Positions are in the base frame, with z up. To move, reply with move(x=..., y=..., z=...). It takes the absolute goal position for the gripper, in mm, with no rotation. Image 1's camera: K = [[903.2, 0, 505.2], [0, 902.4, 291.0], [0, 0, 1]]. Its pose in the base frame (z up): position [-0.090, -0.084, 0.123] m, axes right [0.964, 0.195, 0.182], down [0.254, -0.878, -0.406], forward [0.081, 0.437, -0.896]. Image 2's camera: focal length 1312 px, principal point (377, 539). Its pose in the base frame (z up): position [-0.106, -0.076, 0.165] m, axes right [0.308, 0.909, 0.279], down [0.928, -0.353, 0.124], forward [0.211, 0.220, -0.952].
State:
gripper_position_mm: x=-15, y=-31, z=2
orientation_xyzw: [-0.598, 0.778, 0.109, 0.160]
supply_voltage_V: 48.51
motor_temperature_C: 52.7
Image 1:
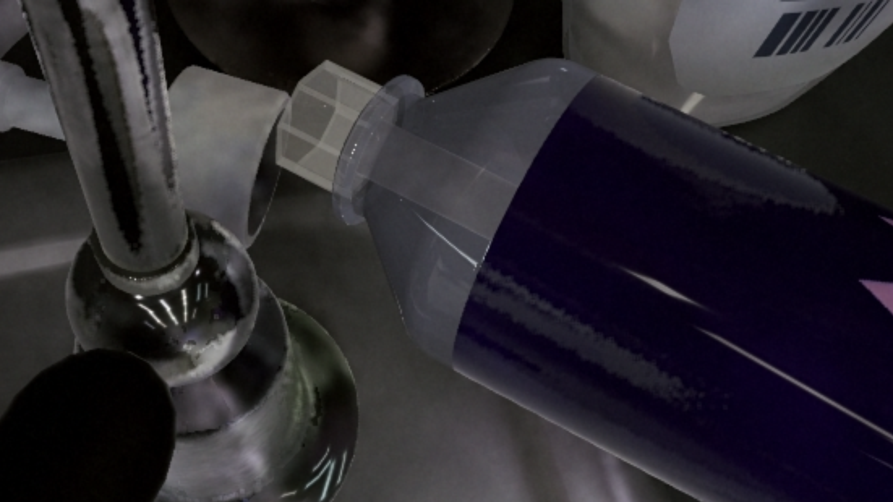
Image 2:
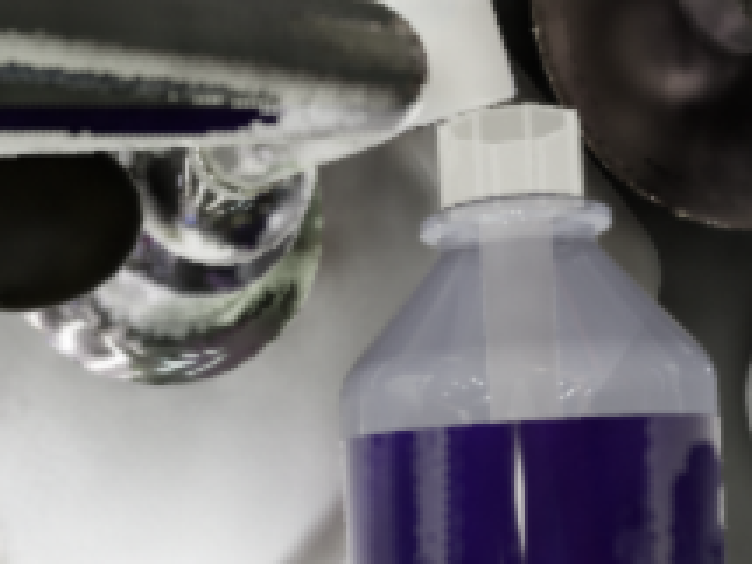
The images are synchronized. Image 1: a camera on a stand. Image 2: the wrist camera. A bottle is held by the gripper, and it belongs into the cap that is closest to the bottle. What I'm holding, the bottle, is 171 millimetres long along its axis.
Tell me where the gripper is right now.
x=-15, y=-31, z=2
